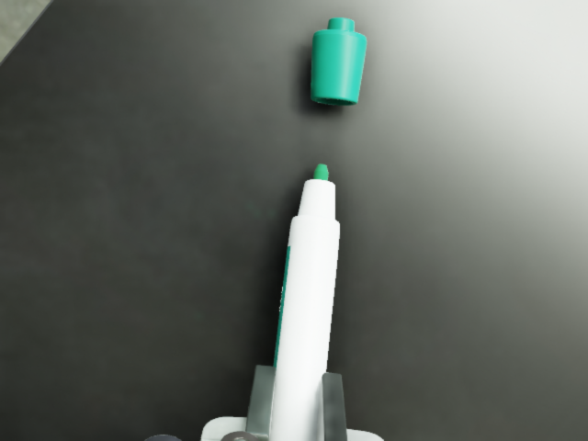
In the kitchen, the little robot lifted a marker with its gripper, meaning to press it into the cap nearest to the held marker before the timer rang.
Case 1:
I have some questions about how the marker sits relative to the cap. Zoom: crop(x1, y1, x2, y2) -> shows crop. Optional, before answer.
crop(230, 40, 460, 270)
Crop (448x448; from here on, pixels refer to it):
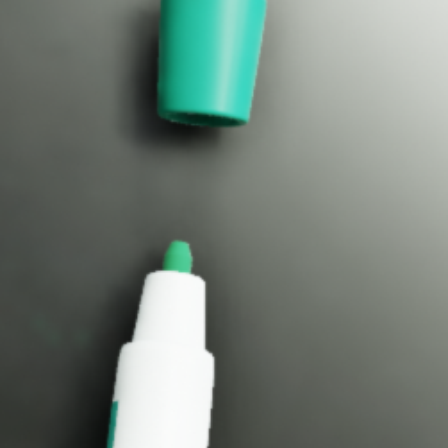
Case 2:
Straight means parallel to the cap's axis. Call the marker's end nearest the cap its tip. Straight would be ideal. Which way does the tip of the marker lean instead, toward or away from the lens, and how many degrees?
Away from the lens, 15.4°
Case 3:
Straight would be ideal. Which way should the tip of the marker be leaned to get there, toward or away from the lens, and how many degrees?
Toward the lens, 15.4°
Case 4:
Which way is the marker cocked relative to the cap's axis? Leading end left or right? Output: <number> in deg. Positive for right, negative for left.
-0.4
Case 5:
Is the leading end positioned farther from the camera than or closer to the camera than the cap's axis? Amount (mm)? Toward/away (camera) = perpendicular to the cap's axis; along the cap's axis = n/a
Hard to tell from this view: probably between 2.0 mm closer and 9.0 mm farther. I'd look again from closer, or from another side.
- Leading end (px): (179, 243)
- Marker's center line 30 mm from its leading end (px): (162, 401)
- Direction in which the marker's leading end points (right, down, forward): [0.12, -0.97, 0.21]
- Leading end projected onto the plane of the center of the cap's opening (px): (193, 121)
